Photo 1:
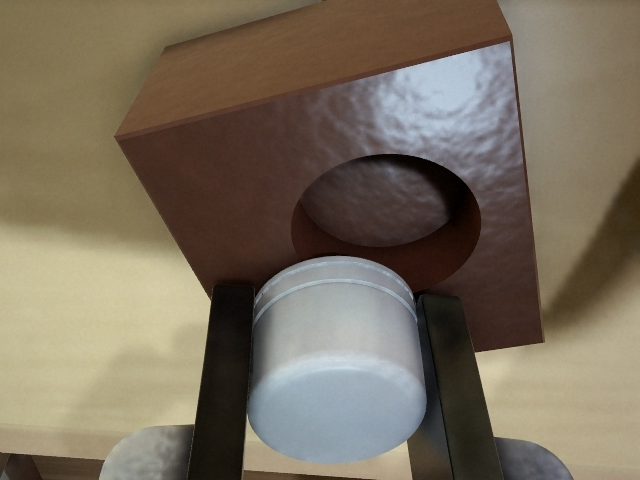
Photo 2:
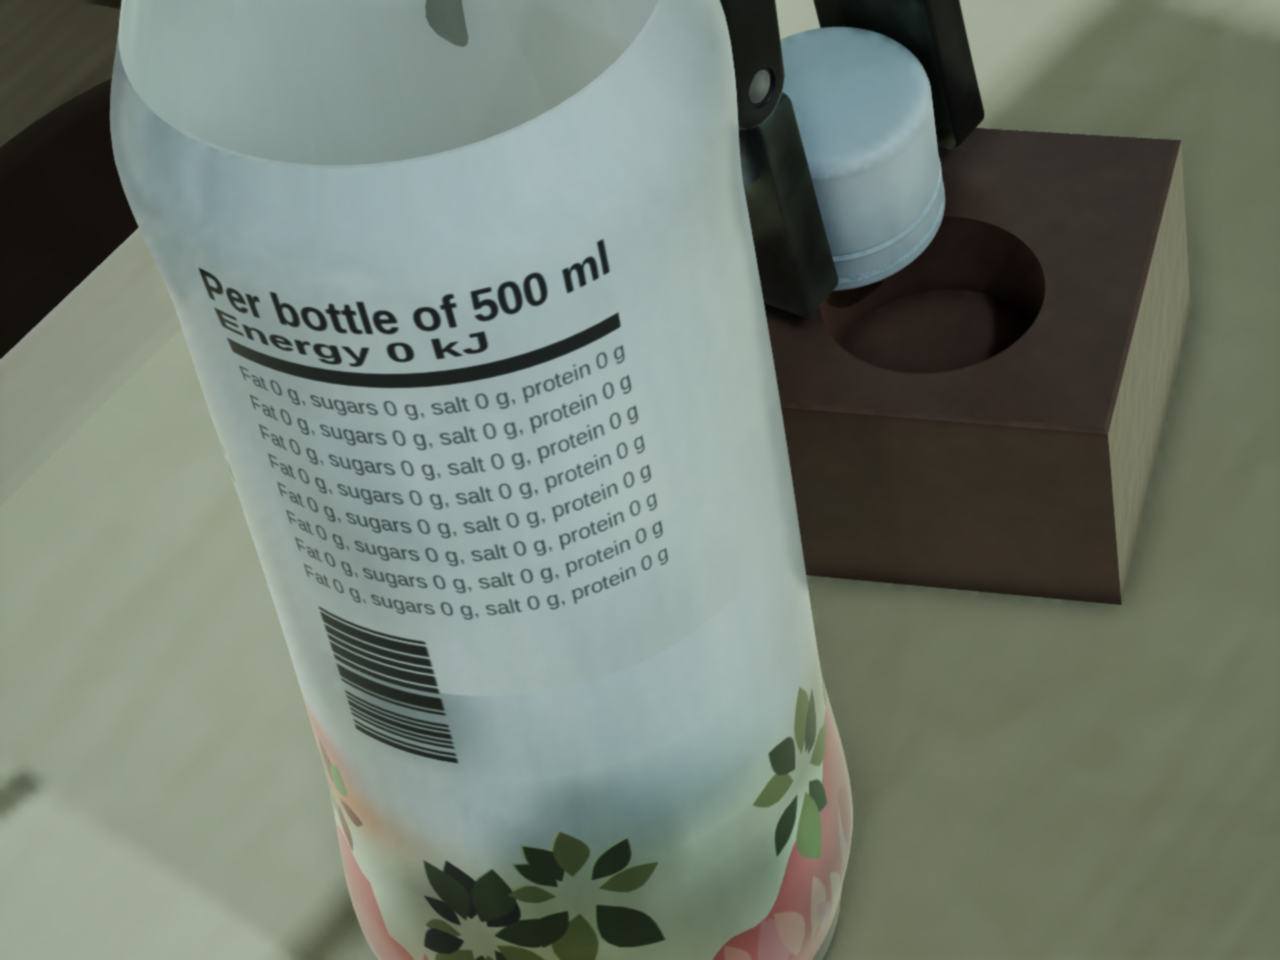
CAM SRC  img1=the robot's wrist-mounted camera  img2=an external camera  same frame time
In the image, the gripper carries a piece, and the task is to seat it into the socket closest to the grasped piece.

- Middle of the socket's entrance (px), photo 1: (384, 232)
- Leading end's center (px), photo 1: (333, 315)
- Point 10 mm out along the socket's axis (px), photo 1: (386, 273)
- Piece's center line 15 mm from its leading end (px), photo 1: (337, 378)
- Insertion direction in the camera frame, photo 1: [0.05, -0.65, 0.76]
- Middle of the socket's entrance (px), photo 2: (931, 293)
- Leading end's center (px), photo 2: (838, 212)
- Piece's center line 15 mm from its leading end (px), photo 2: (826, 139)
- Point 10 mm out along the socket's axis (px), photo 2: (925, 240)
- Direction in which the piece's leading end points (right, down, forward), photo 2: [0.16, 0.64, 0.76]
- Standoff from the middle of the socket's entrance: 1.5 mm
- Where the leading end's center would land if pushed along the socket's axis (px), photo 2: (839, 220)
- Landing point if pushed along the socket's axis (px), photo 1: (333, 309)
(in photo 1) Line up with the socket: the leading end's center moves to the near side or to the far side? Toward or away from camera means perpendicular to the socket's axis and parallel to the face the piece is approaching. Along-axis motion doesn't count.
Near side
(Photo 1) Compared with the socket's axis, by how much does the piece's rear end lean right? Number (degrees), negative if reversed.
5
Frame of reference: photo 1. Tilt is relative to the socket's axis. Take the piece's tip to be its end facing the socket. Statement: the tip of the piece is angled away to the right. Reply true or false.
false
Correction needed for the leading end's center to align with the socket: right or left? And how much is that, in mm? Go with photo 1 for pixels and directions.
9.2 mm right
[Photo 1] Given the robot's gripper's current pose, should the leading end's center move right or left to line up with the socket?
Right
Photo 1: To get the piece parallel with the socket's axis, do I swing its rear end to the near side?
No
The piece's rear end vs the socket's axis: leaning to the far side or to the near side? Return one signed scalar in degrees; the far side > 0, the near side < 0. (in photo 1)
-2
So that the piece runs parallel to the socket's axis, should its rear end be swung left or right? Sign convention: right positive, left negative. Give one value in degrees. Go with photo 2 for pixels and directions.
1
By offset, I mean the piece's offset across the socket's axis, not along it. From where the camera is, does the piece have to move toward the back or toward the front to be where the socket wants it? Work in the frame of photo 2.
front
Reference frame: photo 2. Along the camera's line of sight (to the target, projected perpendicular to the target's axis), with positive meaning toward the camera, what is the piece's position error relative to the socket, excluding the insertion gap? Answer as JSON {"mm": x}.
{"mm": -18.2}
